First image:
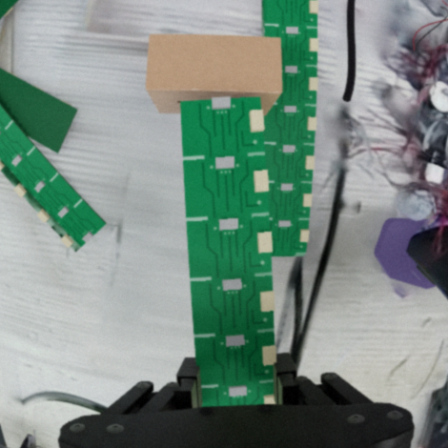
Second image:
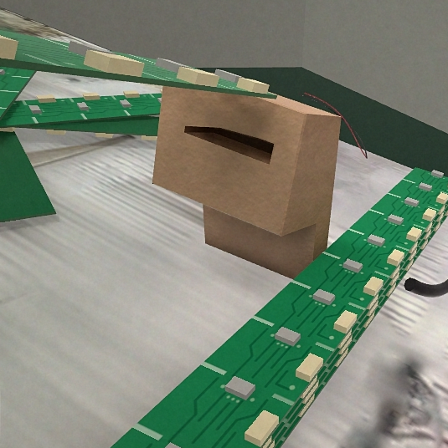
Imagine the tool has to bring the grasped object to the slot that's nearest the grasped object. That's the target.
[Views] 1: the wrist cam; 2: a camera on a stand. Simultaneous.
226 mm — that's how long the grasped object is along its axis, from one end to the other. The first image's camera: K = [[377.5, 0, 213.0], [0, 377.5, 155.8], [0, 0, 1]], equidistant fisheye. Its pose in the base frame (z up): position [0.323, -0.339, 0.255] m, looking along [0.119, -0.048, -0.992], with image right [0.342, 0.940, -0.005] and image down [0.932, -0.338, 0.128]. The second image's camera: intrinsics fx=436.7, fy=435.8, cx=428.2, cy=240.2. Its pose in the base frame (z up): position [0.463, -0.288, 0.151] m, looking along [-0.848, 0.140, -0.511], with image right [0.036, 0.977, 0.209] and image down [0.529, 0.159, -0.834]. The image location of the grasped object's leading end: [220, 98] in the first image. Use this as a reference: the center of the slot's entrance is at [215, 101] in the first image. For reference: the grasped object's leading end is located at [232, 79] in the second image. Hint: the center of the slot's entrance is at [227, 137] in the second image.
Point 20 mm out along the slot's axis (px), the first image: [215, 147]
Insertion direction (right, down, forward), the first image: [0.02, -0.99, 0.11]
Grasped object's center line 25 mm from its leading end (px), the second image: [172, 68]
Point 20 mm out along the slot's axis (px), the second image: [179, 138]
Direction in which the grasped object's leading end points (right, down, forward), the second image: [0.18, -0.24, 0.95]
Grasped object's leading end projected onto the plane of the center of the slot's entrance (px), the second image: [240, 80]
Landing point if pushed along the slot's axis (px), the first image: [220, 88]
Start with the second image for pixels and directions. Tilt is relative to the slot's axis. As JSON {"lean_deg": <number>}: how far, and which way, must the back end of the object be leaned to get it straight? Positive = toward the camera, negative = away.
{"lean_deg": -5}
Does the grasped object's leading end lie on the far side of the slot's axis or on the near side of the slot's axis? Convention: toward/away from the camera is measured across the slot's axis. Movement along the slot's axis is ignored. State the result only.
Near side
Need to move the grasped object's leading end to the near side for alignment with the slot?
No
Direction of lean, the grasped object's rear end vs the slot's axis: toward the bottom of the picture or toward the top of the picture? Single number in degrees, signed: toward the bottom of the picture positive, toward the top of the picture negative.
1
